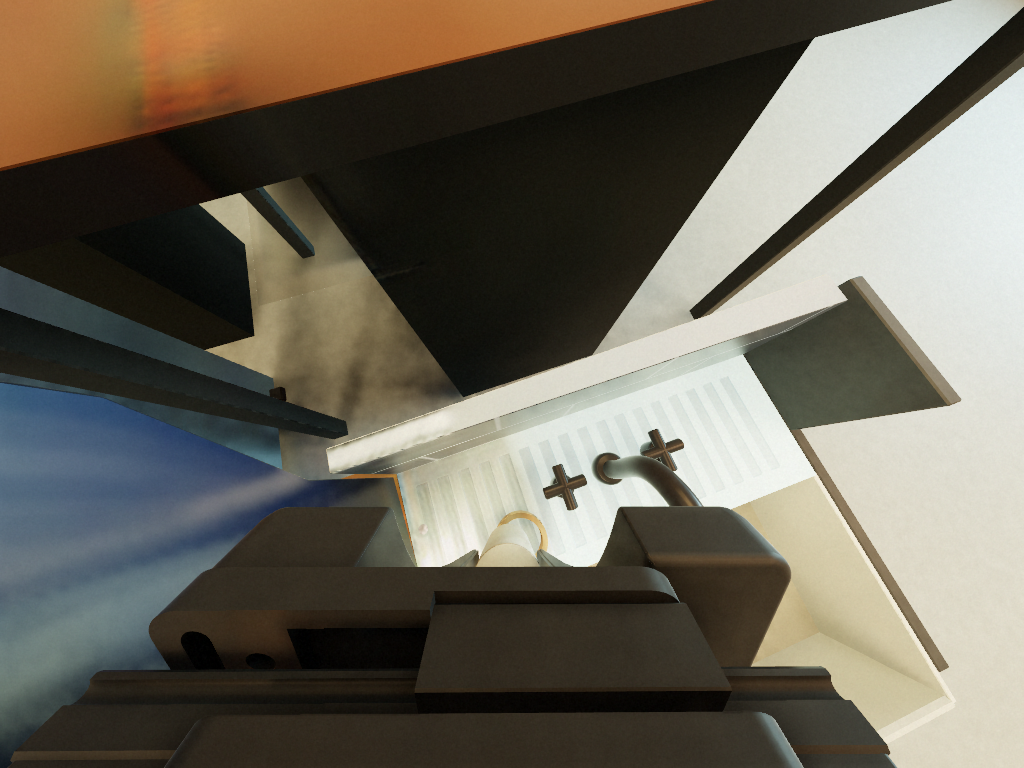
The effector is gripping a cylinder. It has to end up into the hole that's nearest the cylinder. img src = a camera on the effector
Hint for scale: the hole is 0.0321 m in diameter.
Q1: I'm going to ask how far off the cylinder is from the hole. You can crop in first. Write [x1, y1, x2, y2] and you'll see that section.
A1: [440, 480, 560, 600]
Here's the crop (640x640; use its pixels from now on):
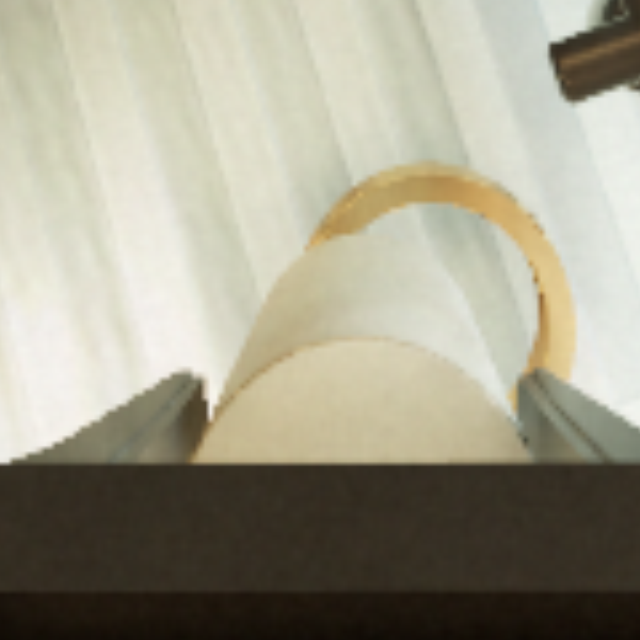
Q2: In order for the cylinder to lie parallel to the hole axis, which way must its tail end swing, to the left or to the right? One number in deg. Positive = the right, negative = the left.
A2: 0
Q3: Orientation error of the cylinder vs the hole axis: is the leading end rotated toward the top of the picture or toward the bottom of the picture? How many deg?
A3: 3° down
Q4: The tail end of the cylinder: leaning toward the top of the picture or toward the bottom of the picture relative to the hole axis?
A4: up
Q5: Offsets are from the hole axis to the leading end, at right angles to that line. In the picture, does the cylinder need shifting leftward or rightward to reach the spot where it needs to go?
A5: It needs shifting rightward.
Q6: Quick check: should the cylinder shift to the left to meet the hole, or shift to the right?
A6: It should shift to the right.
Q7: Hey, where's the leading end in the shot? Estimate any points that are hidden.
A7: [364, 358]
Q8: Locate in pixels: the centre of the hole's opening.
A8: [433, 329]
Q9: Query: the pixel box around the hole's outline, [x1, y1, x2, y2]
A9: [318, 203, 548, 458]
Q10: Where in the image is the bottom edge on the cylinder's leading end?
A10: [364, 490]
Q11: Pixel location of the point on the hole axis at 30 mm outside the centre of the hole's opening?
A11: [443, 382]
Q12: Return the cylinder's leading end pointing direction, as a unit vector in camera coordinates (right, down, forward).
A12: [-0.01, 0.35, 0.94]
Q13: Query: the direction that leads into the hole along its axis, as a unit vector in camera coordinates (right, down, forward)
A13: [-0.01, 0.29, 0.96]
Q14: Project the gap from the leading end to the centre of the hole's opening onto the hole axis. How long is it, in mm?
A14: Hard to tell from nearly end-on: probably 12 to 38 mm. A side view would help.
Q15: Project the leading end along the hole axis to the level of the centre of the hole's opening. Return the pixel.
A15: [364, 323]
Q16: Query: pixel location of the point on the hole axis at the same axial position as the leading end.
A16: [439, 364]
